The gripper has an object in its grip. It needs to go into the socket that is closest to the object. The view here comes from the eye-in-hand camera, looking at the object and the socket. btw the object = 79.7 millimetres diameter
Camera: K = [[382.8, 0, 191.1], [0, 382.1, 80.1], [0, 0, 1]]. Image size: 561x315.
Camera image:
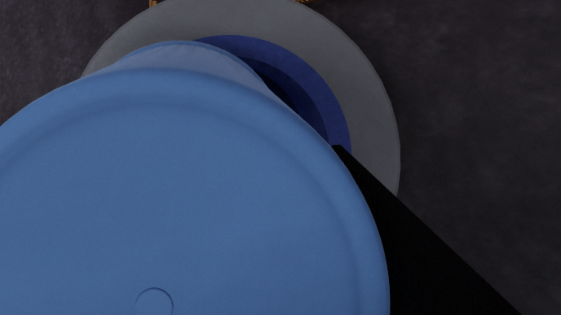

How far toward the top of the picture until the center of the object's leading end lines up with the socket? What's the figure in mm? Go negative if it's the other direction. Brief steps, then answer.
Leading end at (180, 144), socket at (229, 155)
Gap along the axis ≈ 9.8 mm
Pushed straight in, it lands at (181, 141)
Its miss has a component of 14.0 px toward the top of the picture
Scale that way ≈ 2.45 px/mm
Offset = 14.0 / 2.45 = 5.7 mm
=> -5.7
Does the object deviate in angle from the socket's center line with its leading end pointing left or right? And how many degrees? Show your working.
Leading end at (180, 144)
50 mm back along its center line: (174, 179)
If it were straight, that would be at (171, 168)
The difference has a component of 3.1 px right
At about 3.93 px/mm, that's 3.1 / 3.93 = 0.8 mm
Its back end leans asin(0.8 / 50) = 1° that way, so its leading end points left
=> 1° left
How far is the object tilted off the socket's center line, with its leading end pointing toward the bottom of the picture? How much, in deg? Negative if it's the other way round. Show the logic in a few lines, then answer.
Leading end at (180, 144)
50 mm back along its center line: (174, 179)
If it were straight, that would be at (171, 168)
The difference has a component of 11.2 px toward the bottom of the picture
At about 3.96 px/mm, that's 11.2 / 3.96 = 2.8 mm
Its back end leans asin(2.8 / 50) = 3° that way, so its leading end points toward the top of the picture
=> -3
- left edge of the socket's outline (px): (129, 155)
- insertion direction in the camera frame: [0.01, 0.04, 1.00]
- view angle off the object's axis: 10°
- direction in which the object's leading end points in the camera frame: [0.00, -0.01, 1.00]
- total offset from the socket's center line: 20.5 mm
